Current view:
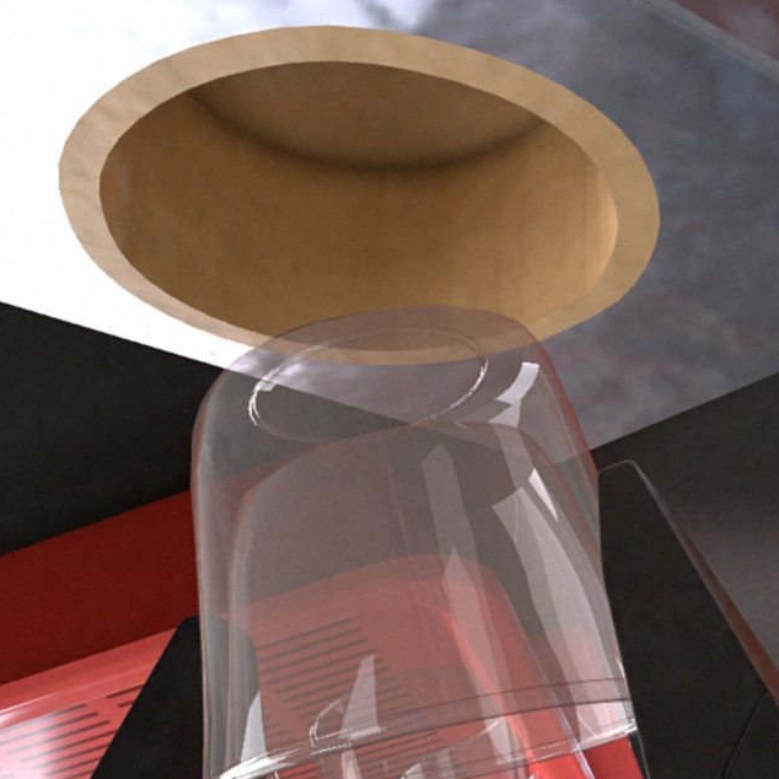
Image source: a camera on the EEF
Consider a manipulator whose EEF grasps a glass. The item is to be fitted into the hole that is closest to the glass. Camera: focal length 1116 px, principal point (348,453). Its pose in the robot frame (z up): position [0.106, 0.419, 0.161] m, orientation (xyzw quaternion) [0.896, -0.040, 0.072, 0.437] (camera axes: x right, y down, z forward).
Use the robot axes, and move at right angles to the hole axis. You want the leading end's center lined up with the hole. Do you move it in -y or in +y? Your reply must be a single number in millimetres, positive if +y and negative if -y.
24
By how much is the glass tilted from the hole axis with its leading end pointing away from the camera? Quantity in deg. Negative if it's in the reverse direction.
2
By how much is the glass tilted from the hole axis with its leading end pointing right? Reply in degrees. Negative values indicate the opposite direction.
-14
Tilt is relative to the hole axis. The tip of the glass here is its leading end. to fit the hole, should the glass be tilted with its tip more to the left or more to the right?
right
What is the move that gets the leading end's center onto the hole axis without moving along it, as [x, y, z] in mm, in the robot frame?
[-3.5, 24.0, 6.7]
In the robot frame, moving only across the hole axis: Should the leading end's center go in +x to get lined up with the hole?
No
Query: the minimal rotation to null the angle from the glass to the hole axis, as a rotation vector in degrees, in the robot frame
[3, -13, -4]
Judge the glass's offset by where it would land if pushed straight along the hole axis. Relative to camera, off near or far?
Far
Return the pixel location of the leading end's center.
(372,384)
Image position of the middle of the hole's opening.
(356,237)
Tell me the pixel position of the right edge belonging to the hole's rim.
(613,257)
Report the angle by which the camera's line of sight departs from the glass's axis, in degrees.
64 deg
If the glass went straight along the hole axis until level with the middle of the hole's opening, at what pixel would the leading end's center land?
(375,342)
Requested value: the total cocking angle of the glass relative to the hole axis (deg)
14 deg
